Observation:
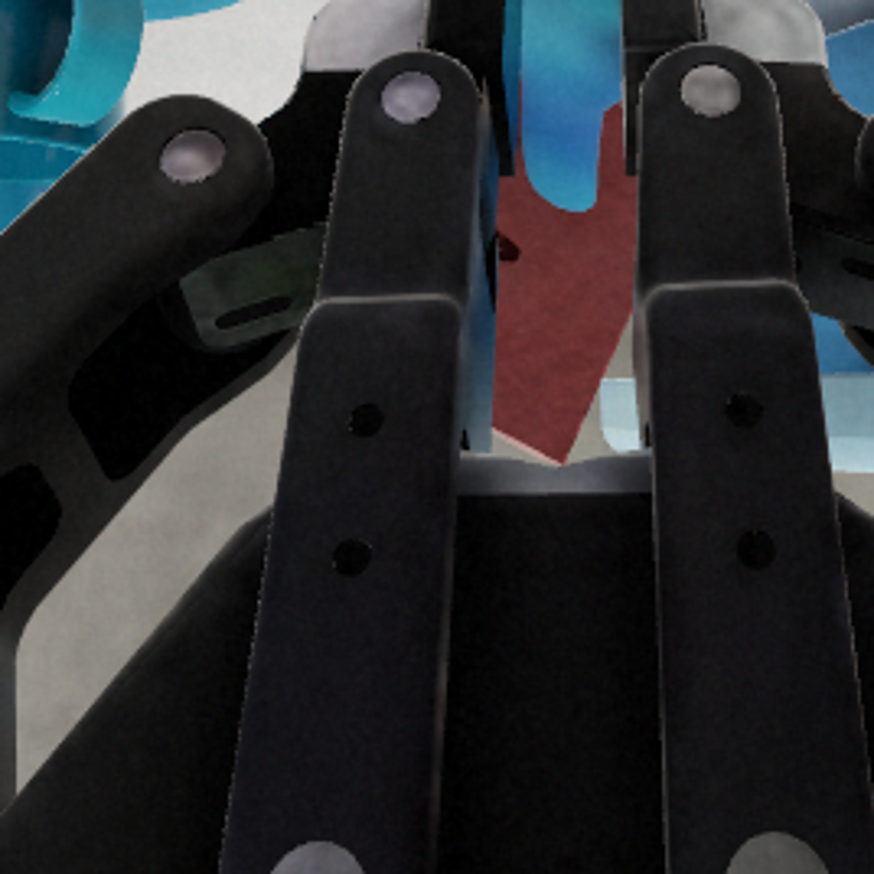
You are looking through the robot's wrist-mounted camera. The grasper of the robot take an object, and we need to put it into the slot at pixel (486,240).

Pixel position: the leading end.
(561, 202)

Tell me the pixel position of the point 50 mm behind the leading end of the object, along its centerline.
(562, 76)

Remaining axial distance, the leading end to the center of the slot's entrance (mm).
Hard to tell from nearly end-on: about 19 to 47 mm. A side view would help.

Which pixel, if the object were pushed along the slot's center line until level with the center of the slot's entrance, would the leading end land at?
(537, 224)

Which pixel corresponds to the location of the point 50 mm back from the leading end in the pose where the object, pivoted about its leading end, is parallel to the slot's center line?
(618, 149)

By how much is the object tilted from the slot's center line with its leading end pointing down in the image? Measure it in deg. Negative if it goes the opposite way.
+11

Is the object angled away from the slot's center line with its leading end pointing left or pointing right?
right

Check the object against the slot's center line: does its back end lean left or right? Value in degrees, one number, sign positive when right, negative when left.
-8

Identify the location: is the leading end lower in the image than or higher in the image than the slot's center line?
higher

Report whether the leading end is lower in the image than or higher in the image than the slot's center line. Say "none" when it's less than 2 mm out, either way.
higher
